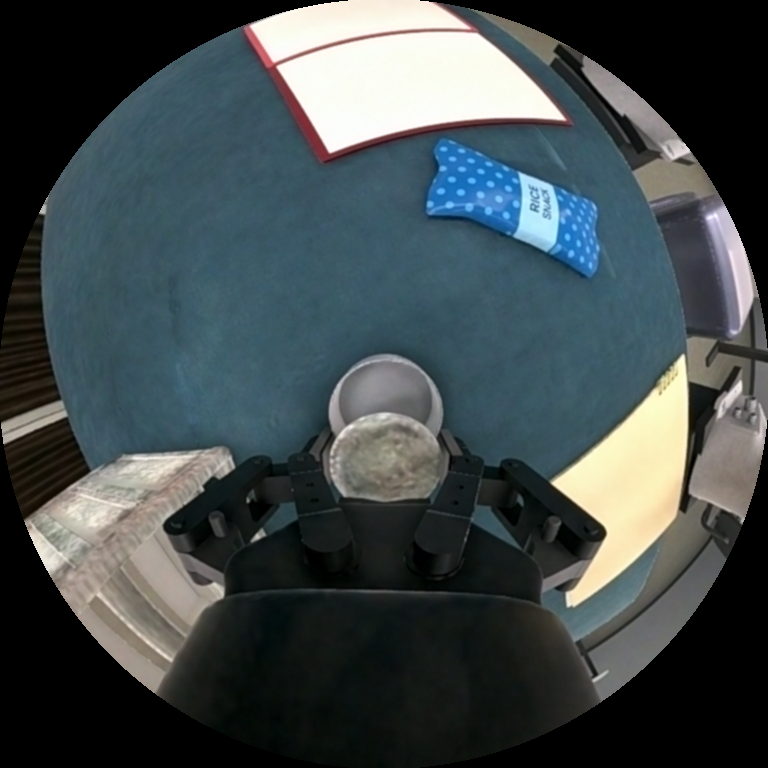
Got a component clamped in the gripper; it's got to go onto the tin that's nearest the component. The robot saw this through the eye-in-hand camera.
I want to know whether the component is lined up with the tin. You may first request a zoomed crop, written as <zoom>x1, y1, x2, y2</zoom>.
<zoom>200, 310, 510, 620</zoom>
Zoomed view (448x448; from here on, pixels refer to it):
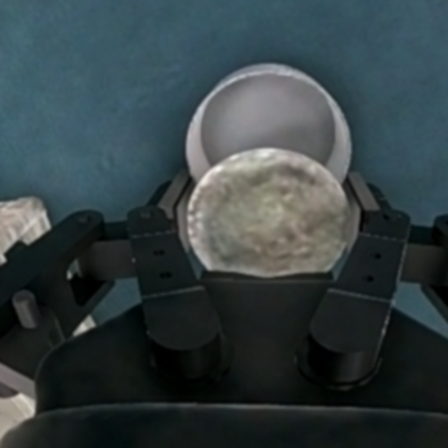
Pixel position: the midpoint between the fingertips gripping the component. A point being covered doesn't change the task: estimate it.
(269, 196)
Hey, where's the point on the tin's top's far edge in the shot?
(270, 227)
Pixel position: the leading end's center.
(268, 225)
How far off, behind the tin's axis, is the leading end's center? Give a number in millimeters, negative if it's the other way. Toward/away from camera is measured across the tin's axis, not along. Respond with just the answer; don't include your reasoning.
26.2
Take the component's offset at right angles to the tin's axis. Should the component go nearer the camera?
Yes
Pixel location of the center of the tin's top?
(268, 154)
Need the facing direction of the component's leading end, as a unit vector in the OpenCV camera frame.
[0.02, -0.20, 0.98]
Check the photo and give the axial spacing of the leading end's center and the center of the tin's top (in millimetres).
3.1 mm
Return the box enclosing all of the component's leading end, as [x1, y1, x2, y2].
[188, 148, 349, 288]
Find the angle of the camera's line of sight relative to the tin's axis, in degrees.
19 deg
